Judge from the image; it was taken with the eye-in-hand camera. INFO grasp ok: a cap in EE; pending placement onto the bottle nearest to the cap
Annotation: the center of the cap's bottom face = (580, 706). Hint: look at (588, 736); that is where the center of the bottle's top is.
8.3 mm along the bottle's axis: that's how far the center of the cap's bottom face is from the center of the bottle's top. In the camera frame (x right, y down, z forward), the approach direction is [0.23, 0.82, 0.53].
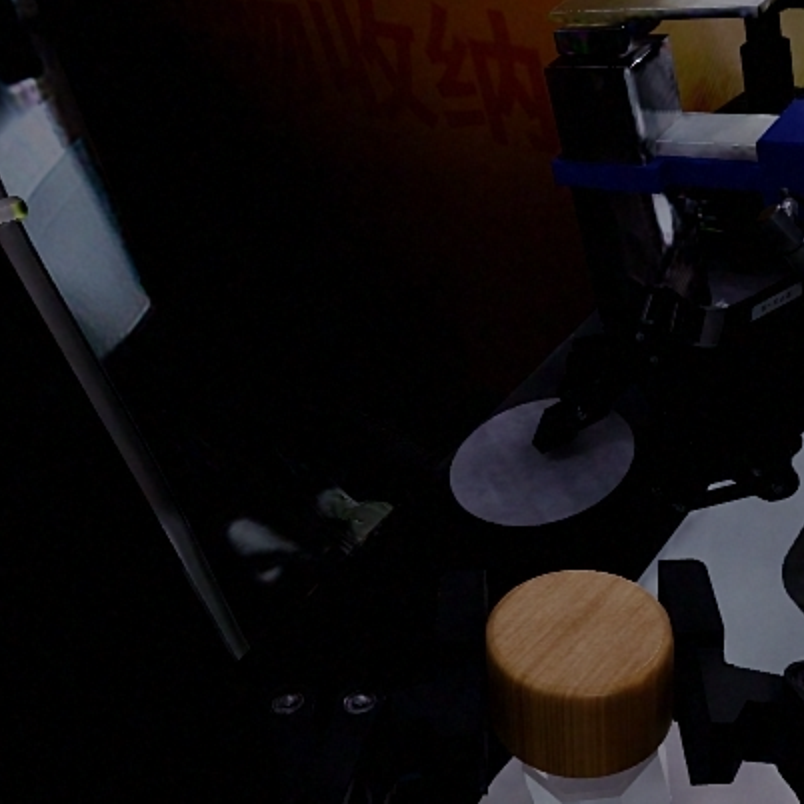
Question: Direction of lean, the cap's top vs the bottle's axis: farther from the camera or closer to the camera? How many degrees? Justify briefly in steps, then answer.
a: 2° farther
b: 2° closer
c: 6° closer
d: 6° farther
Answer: Leading end at (580, 706)
10 mm back along its center line: (579, 658)
If it were straight, that would be at (568, 666)
The difference has a component of 5.4 px farther from the camera
At about 5.09 px/mm, that's 5.4 / 5.09 = 1.1 mm
Its top leans asin(1.1 / 10) = 6° that way, so its leading end points closer to the camera
Final answer: d
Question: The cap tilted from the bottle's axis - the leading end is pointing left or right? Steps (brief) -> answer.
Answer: Leading end at (580, 706)
10 mm back along its center line: (579, 658)
If it were straight, that would be at (568, 666)
The difference has a component of 12.9 px right
At about 6.32 px/mm, that's 12.9 / 6.32 = 2.0 mm
Its top leans asin(2.0 / 10) = 12° that way, so its leading end points left
Final answer: left
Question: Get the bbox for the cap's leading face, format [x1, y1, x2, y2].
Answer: [489, 643, 673, 780]
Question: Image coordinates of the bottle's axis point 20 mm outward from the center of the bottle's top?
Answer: (563, 658)
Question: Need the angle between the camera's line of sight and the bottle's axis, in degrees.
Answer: 36°
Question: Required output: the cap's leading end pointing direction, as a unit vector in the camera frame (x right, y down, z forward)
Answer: [0.05, 0.91, 0.41]
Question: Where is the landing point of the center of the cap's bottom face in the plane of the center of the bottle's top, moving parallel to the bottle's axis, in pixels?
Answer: (590, 737)
